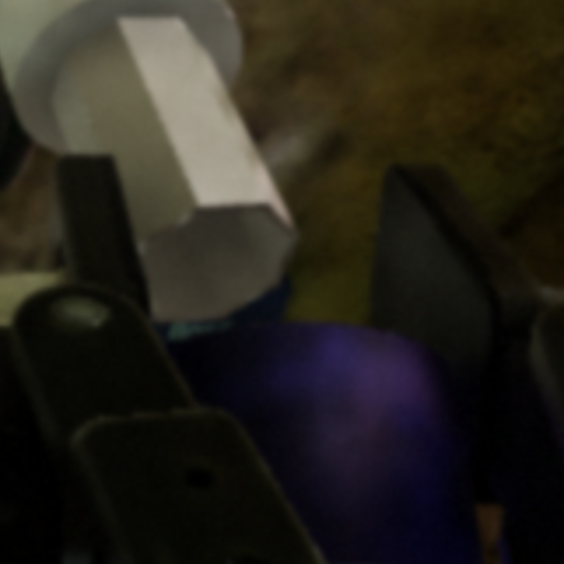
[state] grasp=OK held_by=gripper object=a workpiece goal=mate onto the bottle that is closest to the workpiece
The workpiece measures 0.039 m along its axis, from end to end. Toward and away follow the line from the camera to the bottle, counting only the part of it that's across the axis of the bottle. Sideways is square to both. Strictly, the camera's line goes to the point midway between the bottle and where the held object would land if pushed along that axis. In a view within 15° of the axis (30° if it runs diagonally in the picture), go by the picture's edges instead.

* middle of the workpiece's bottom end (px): (279, 387)
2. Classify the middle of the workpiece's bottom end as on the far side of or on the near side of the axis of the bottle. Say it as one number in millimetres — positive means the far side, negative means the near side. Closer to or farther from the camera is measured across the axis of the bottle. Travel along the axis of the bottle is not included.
-12.4
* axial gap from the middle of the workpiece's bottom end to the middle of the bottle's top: 26.7 mm
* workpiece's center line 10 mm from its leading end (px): (289, 482)
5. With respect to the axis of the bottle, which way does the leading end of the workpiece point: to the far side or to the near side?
near side
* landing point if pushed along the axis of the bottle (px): (198, 203)
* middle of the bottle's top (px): (210, 265)
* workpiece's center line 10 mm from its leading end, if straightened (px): (316, 470)
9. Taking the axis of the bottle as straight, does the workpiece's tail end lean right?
no
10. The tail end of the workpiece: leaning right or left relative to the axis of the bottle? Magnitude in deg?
left, 17 deg
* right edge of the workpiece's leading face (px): (452, 371)
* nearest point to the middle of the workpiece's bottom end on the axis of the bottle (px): (289, 447)
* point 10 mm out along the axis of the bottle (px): (237, 328)
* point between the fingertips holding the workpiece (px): (240, 227)
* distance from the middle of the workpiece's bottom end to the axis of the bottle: 12.5 mm
